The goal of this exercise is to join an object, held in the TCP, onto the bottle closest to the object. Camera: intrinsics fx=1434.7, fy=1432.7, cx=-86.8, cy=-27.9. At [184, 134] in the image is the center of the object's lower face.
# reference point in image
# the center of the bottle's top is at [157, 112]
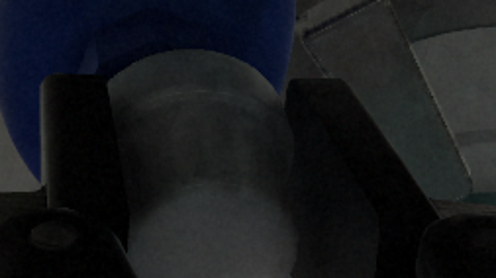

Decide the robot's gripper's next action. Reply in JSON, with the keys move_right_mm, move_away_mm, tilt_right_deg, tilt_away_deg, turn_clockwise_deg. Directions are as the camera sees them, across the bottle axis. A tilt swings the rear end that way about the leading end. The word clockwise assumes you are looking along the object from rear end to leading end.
{"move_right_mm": -2.7, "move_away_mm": -2.2, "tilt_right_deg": 0, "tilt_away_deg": -8, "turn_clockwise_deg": 0}
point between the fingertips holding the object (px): [188, 151]
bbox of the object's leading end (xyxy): [83, 47, 286, 215]
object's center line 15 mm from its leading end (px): [200, 206]
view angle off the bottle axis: 25°
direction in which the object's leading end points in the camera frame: [0.04, -0.45, 0.89]
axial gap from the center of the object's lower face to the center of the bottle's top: 2.9 mm
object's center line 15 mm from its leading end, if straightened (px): [197, 191]
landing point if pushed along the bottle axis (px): [181, 124]
